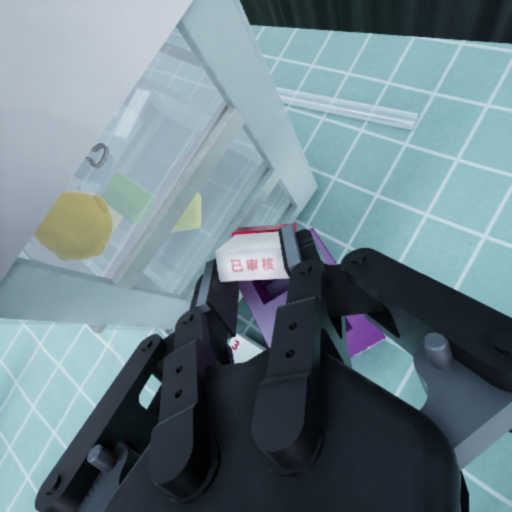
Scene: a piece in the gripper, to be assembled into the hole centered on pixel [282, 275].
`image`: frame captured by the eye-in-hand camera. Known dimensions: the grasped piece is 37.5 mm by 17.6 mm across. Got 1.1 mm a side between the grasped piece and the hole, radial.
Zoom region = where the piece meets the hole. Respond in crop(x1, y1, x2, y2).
crop(100, 100, 370, 370)
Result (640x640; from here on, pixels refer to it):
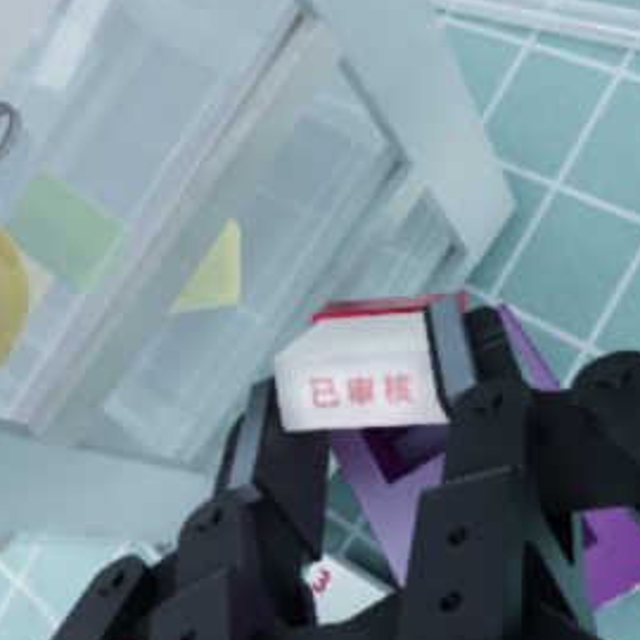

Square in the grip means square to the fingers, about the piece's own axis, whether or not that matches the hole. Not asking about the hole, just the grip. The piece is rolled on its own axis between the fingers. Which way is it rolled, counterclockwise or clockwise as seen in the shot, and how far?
Clockwise, 20.4°

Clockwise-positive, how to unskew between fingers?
-20.4°

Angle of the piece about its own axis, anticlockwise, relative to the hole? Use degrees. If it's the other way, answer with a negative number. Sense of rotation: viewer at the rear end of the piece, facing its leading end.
-30.2

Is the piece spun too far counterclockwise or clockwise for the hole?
Clockwise

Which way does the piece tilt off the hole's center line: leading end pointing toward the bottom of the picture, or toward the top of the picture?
up

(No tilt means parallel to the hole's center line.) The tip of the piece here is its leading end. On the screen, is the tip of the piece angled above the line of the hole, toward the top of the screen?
Yes

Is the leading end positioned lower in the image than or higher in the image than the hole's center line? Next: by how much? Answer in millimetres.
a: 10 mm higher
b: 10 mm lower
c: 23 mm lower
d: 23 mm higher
d

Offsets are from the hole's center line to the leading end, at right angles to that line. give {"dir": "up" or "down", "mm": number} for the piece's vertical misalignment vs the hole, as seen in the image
{"dir": "up", "mm": 23}

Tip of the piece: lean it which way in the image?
Right

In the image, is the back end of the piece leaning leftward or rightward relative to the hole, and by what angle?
Rightward, 9.6°
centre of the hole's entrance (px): (432, 416)
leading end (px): (399, 329)
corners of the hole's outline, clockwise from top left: (356, 424), (476, 346), (515, 407), (388, 486)
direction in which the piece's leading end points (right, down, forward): [0.15, -0.23, 0.96]
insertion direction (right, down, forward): [0.35, 0.24, 0.90]
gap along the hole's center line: 8 mm
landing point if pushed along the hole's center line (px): (408, 337)
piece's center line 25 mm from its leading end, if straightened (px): (366, 299)
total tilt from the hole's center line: 30.1°
